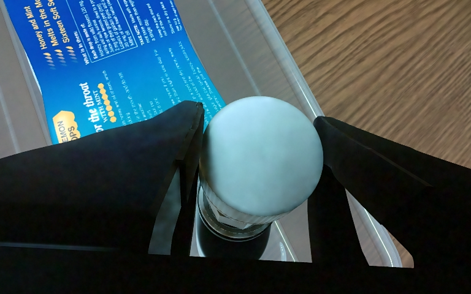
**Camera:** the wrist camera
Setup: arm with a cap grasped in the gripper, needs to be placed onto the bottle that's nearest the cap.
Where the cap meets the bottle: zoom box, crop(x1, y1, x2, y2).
crop(170, 74, 390, 294)
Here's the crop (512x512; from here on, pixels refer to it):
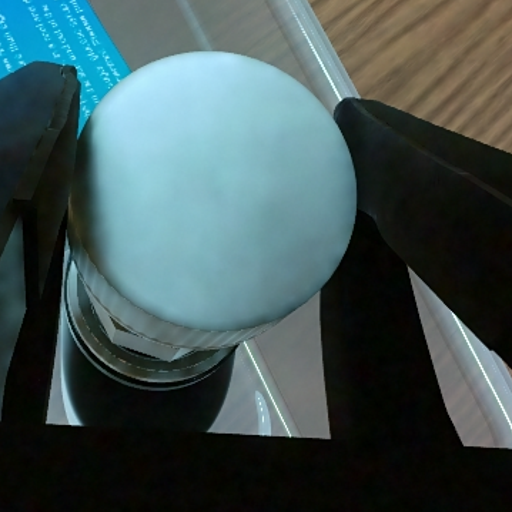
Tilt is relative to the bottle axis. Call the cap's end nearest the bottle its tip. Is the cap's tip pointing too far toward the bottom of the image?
No
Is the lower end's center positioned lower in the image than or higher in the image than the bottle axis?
lower
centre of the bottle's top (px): [171, 265]
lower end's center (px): [196, 219]
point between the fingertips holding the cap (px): [201, 126]
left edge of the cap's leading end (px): [66, 216]
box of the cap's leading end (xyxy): [66, 98, 322, 349]
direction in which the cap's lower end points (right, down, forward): [-0.08, 0.28, 0.96]
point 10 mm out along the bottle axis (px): [178, 247]
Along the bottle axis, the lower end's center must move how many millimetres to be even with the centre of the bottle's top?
Unclear from nearly end-on: about 20 to 35 mm. A side view would help.
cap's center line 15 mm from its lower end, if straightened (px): [215, 177]
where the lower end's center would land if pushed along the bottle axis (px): [169, 275]
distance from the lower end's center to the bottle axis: 1.6 mm
